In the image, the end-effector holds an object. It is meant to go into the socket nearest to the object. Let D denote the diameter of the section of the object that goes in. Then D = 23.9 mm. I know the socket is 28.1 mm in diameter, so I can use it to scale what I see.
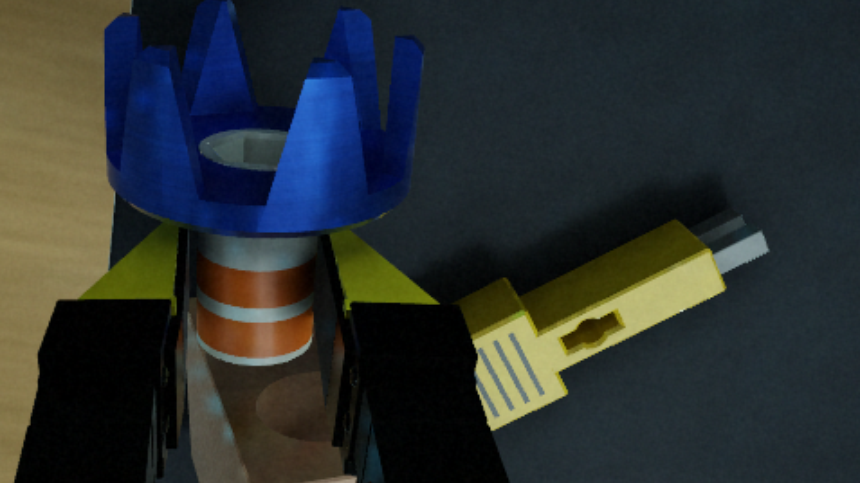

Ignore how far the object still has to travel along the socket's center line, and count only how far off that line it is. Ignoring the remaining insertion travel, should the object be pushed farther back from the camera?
Yes.
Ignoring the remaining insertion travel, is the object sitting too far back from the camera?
No.
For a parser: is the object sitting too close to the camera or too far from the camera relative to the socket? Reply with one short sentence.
It is too close to the camera.
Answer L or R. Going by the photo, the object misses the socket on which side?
L
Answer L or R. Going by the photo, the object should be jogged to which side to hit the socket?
R
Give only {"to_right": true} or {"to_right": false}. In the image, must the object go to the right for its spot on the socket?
{"to_right": true}
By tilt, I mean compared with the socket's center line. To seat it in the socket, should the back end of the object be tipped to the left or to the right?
left
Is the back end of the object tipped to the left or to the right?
right
